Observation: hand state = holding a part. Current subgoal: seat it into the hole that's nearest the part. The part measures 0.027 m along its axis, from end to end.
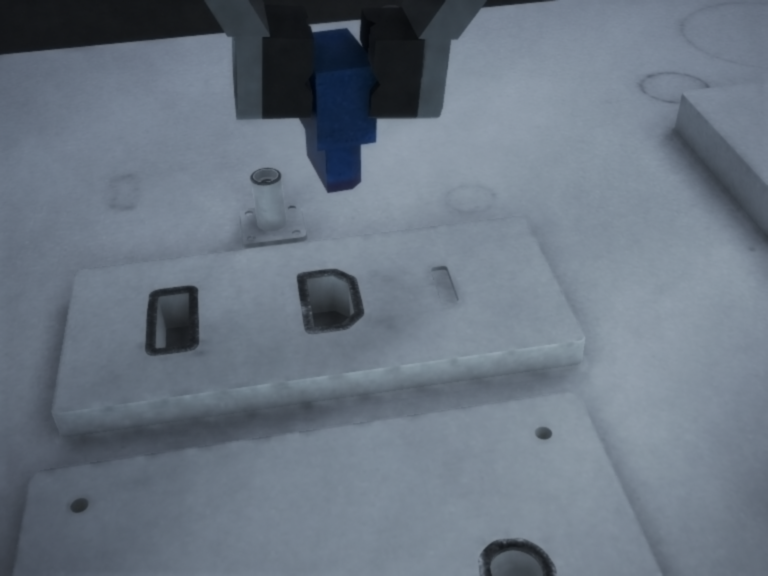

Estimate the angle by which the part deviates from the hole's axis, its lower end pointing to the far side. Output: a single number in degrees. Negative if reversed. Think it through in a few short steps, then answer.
If it were straight, the part would be seen about 59° from end-on
It's seen about 61° from end-on
Its top leans 61 - 59 = 2° to the far side, so its lower end points to the near side
Answer: -2
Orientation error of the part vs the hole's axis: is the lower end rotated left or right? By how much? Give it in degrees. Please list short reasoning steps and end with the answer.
Lower end at [334, 171]
20 mm back along its center line: [330, 84]
If it were straight, that would be at [328, 86]
The difference has a component of 2.6 px right
At about 4.93 px/mm, that's 2.6 / 4.93 = 0.5 mm
Its top leans asin(0.5 / 20) = 1° that way, so its lower end points left
Answer: left, 1°
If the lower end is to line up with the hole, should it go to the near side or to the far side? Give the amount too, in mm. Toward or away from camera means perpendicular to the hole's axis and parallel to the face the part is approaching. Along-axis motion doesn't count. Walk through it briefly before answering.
Lower end at [334, 171], hole at [330, 299]
Gap along the axis ≈ 33.6 mm
Pushed straight in, it lands at [344, 291]
Its miss has a component of 6.4 px to the far side
Scale that way ≈ 2.64 px/mm
Offset = 6.4 / 2.64 = 2.4 mm
Answer: near side, 2.4 mm
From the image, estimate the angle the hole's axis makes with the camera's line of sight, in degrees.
51°
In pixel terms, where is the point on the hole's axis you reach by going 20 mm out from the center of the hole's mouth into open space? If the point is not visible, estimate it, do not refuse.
[324, 230]
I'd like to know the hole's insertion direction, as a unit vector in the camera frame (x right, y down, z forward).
[0.03, 0.78, 0.63]
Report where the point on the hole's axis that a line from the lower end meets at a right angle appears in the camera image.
[319, 178]
